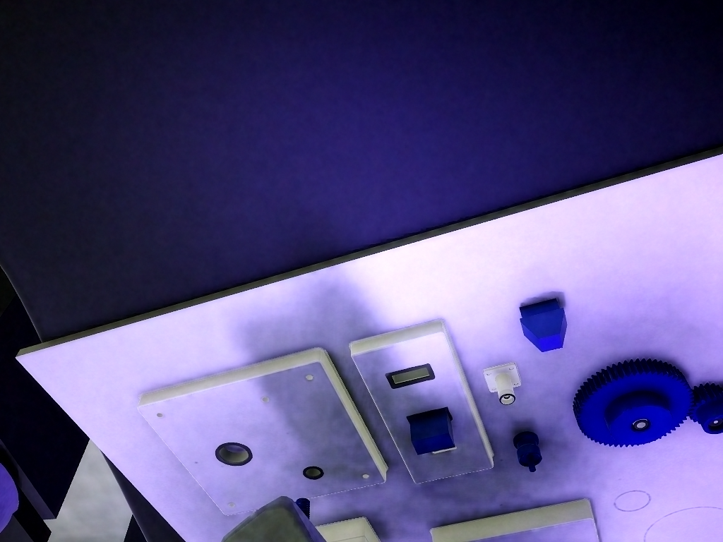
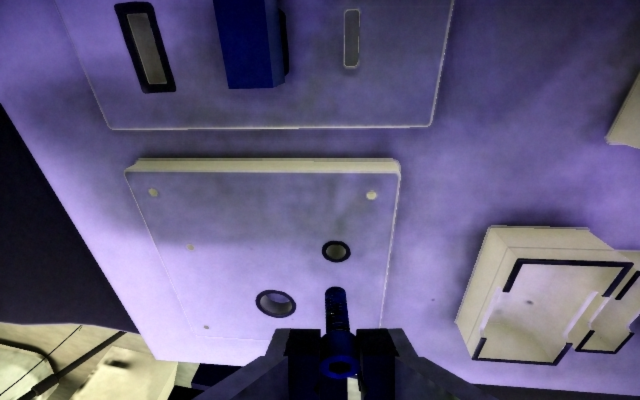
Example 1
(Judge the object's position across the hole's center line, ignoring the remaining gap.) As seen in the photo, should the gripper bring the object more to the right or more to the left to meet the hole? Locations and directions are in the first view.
It should bring it more to the right.
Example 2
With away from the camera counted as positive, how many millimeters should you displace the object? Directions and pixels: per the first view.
-2.4 mm
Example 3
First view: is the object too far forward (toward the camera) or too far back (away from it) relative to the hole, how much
too far back, 2.4 mm
